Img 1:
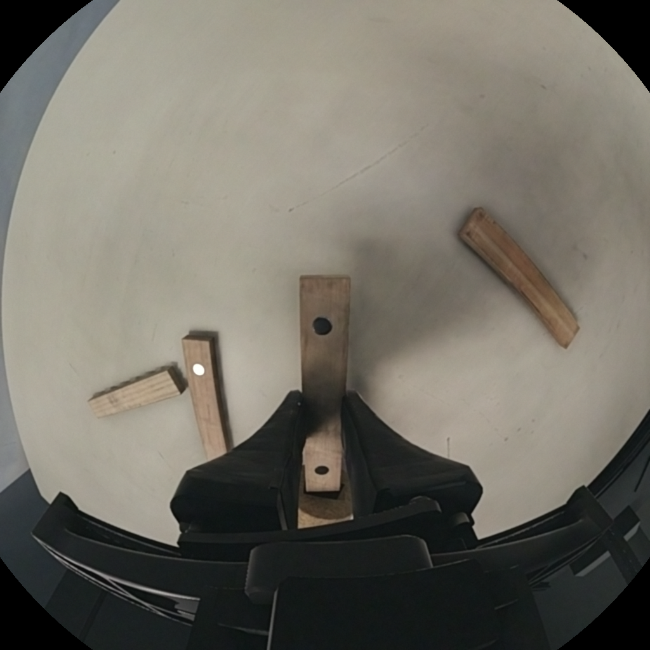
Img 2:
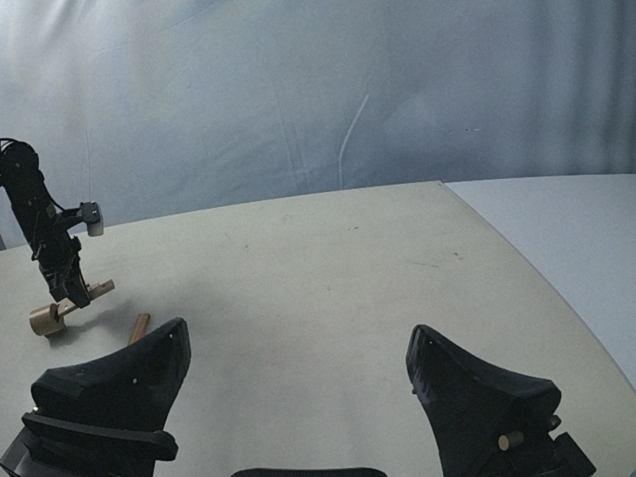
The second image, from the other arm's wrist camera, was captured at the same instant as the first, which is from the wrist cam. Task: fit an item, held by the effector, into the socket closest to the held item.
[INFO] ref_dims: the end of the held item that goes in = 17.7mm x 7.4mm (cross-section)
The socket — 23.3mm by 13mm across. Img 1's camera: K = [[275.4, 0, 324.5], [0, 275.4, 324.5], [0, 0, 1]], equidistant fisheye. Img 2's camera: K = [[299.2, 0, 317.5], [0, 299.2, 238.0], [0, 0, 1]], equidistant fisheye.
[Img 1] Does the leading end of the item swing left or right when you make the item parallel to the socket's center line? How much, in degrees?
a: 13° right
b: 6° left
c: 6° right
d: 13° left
d
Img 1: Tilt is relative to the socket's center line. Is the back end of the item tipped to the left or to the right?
left
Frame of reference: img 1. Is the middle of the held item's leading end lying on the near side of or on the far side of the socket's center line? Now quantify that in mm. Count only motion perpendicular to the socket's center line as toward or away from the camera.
3 mm to the near side
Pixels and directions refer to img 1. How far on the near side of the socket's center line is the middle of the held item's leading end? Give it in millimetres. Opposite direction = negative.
3
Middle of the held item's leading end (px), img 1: (322, 486)
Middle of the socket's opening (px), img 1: (324, 489)
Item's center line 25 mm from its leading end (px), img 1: (323, 455)
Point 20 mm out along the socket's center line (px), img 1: (334, 467)
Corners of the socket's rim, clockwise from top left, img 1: (305, 476), (344, 483), (344, 501), (303, 493)
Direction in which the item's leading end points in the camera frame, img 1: [-0.01, 0.95, 0.31]
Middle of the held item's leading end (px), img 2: (58, 313)
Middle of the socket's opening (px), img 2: (57, 316)
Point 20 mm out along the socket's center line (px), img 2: (66, 312)
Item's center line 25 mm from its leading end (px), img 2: (70, 306)
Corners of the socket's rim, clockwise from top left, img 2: (56, 308), (60, 314), (58, 323), (53, 318)
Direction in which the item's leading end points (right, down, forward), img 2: [-0.75, 0.41, -0.52]
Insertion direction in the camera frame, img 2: [-0.88, 0.31, -0.35]
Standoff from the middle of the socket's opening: 5 mm
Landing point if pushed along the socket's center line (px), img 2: (56, 314)
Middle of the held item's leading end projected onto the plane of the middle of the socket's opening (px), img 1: (320, 491)
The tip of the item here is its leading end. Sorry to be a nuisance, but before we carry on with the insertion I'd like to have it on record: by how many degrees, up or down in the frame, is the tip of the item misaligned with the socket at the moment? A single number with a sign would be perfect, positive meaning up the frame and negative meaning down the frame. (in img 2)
-8°
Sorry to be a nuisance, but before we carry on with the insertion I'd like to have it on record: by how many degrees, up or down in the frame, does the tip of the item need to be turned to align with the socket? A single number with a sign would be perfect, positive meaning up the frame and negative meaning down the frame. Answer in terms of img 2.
+8°
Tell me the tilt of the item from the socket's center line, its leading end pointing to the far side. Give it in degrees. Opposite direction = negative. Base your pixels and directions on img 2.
-12
